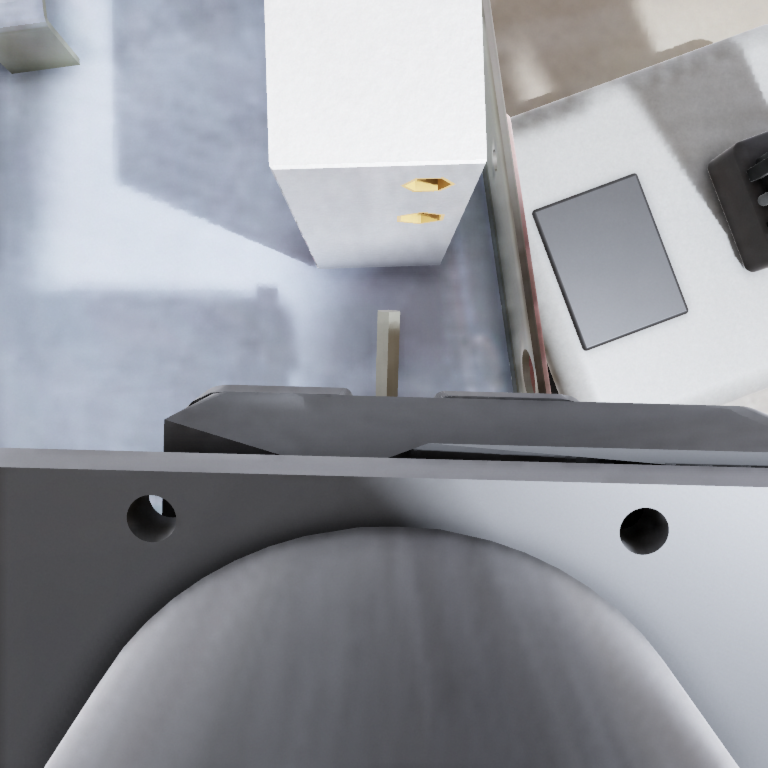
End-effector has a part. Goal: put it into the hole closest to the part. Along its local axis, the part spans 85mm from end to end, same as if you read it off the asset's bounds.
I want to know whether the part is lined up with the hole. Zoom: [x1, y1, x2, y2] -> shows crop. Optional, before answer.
[220, 140, 530, 450]
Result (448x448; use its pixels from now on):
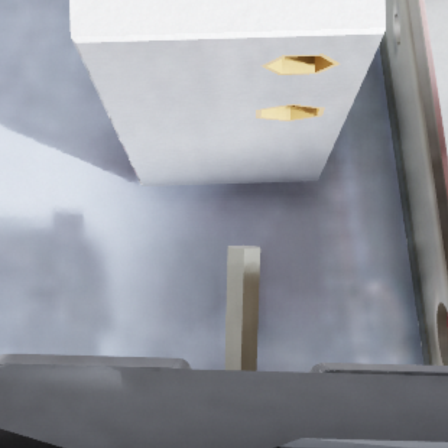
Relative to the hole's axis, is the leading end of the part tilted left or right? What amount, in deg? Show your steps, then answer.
Leading end at (244, 246)
10 mm back along its center line: (241, 315)
If it were straight, that would be at (246, 316)
The difference has a component of 5.4 px left
At about 6.88 px/mm, that's 5.4 / 6.88 = 0.8 mm
Its back end leans asin(0.8 / 10) = 5° that way, so its leading end points right
Answer: 5° right
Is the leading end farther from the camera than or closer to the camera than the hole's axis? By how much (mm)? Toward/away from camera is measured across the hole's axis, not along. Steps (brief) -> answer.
Leading end at (244, 246), hole at (289, 113)
Gap along the axis ≈ 19.6 mm
Pushed straight in, it lands at (239, 111)
Its miss has a component of 3.4 px closer to the camera
Scale that way ≈ 1.67 px/mm
Offset = 3.4 / 1.67 = 2.0 mm
Answer: 2.0 mm closer
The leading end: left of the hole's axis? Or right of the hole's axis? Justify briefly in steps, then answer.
Leading end at (244, 246), hole at (289, 113)
Gap along the axis ≈ 19.6 mm
Pushed straight in, it lands at (239, 111)
Its miss has a component of 49.8 px left
Scale that way ≈ 6.87 px/mm
Offset = 49.8 / 6.87 = 7.2 mm
Answer: Left
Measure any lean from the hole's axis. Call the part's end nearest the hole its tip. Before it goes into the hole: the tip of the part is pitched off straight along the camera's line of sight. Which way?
Toward the lens
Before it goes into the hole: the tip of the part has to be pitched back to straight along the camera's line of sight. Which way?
Away from the lens
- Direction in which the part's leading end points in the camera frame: [0.04, -0.98, -0.19]
